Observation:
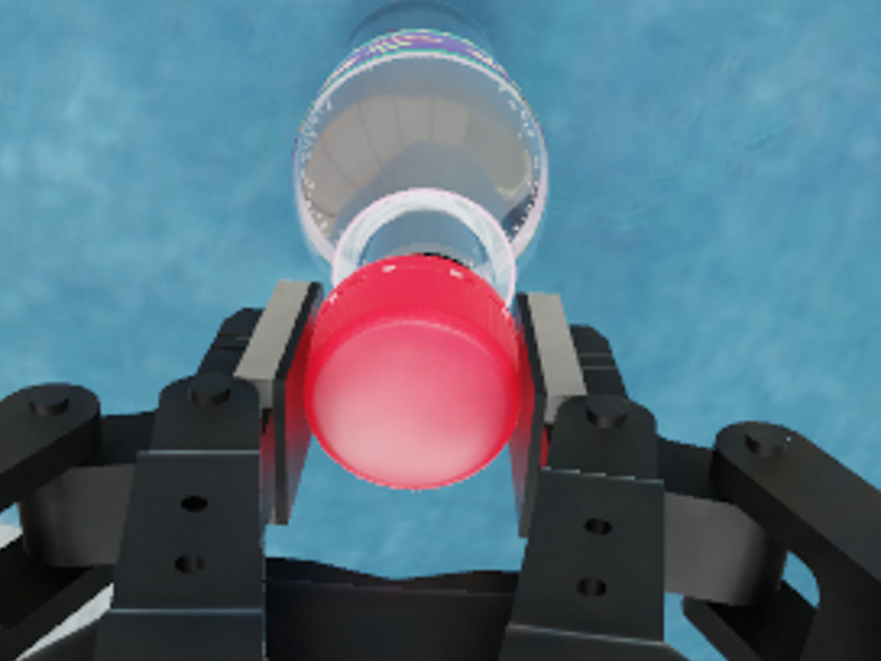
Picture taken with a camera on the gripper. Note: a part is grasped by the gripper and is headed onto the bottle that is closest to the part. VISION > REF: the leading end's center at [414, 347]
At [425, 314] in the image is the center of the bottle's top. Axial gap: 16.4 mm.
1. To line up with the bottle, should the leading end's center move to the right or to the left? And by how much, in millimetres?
Right, 1.8 mm
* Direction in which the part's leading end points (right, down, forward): [0.02, -0.35, 0.94]
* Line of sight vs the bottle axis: 23°
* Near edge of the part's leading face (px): [412, 254]
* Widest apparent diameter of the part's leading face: 204 px
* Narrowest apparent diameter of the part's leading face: 177 px
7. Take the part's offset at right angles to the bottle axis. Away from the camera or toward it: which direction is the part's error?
Toward the camera.
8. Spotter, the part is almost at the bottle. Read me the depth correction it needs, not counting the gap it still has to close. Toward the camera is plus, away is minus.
-1.6 mm
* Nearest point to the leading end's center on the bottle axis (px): [426, 357]
